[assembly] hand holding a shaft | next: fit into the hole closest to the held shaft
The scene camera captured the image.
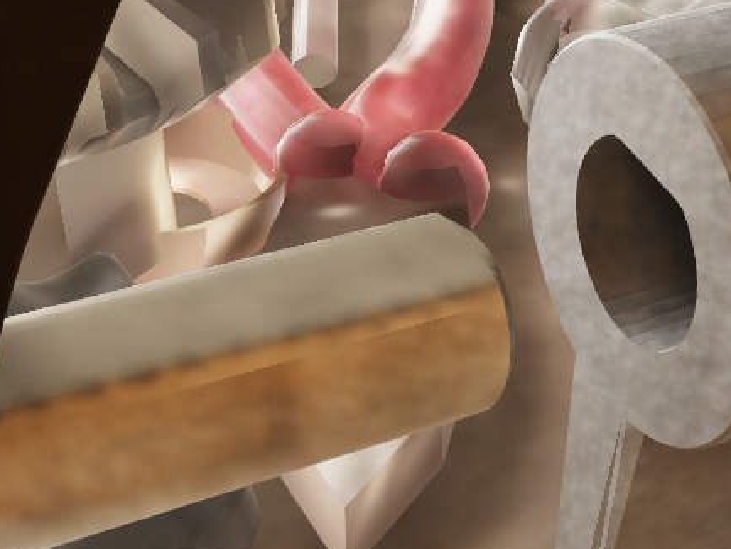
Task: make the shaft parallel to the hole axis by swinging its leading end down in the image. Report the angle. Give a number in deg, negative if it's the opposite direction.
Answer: -1.1
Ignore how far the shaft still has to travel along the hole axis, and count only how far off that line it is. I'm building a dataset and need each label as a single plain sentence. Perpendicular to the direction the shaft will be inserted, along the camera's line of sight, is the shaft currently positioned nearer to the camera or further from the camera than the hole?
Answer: It is positioned further from the camera.
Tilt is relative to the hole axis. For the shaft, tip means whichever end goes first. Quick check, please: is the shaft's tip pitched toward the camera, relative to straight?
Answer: No
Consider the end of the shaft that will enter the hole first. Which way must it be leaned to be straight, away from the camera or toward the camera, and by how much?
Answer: Toward the camera, 3.2°
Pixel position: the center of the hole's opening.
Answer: (634, 243)
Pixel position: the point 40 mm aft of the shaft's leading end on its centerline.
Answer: (68, 421)
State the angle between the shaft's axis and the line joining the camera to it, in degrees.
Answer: 62.3 degrees
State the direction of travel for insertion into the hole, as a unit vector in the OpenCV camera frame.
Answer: [0.79, -0.19, 0.59]
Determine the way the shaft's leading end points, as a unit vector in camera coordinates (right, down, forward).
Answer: [0.76, -0.16, 0.63]
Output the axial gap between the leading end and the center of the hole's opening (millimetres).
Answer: 19 mm
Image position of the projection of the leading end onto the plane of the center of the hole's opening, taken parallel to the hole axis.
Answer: (629, 260)
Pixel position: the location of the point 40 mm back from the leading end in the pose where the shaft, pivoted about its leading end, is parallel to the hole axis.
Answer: (62, 431)
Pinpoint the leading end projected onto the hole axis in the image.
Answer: (472, 292)
